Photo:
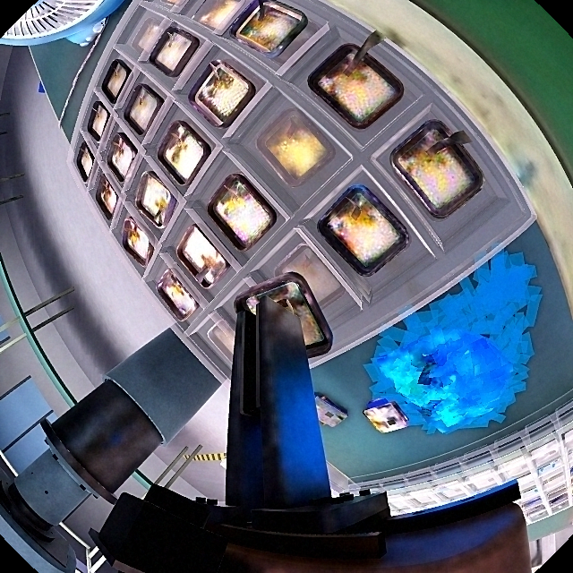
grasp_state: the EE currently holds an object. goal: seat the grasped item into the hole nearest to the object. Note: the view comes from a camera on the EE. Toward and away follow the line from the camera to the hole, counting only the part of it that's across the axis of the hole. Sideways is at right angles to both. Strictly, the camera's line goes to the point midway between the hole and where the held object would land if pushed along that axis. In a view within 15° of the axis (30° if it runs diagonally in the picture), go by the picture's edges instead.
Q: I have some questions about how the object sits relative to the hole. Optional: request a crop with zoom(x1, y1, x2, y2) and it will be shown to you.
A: zoom(160, 180, 410, 430)
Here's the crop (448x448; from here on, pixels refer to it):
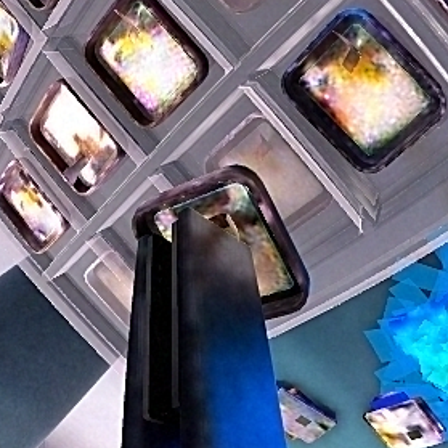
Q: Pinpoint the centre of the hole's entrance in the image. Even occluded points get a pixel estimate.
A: (253, 199)
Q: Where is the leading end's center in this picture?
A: (226, 246)
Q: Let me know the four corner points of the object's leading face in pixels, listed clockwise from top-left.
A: (134, 202), (251, 154), (317, 288), (206, 318)
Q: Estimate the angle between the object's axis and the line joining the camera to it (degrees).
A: 35
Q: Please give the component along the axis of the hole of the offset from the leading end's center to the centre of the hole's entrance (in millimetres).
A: 35.0
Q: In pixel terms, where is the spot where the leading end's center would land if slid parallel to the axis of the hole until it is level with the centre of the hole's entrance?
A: (265, 198)
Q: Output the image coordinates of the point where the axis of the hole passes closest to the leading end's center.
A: (211, 247)
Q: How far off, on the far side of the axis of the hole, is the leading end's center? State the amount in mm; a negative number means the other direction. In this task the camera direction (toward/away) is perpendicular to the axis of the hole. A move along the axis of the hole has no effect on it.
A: -3.9
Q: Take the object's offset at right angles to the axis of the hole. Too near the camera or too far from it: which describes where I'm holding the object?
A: Too near the camera.
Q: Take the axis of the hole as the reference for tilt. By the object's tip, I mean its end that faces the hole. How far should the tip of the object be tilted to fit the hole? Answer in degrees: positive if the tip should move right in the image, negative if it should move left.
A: +9°
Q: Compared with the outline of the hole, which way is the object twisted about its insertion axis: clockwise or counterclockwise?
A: It's twisted clockwise.
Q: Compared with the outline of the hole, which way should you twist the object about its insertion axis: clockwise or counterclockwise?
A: Twist it counterclockwise.
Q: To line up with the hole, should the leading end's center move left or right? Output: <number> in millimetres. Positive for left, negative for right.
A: 3.1
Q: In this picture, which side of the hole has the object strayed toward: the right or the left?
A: It has strayed toward the right.
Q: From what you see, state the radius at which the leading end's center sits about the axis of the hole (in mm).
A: 5.0
